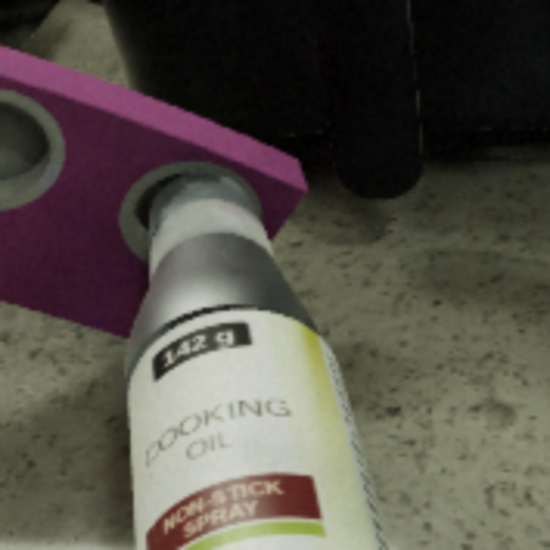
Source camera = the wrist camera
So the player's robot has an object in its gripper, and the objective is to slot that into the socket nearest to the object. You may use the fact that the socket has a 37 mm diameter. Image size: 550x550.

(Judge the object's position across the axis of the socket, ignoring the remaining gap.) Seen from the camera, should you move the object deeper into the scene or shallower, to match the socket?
Deeper
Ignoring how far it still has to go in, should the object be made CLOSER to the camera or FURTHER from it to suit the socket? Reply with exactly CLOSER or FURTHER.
FURTHER
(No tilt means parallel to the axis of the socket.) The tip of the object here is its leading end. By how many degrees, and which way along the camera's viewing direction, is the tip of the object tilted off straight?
4° away from the camera
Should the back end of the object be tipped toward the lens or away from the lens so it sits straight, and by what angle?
Away from the lens, 4°
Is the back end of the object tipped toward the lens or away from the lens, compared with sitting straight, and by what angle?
Toward the lens, 4°
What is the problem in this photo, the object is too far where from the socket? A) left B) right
B
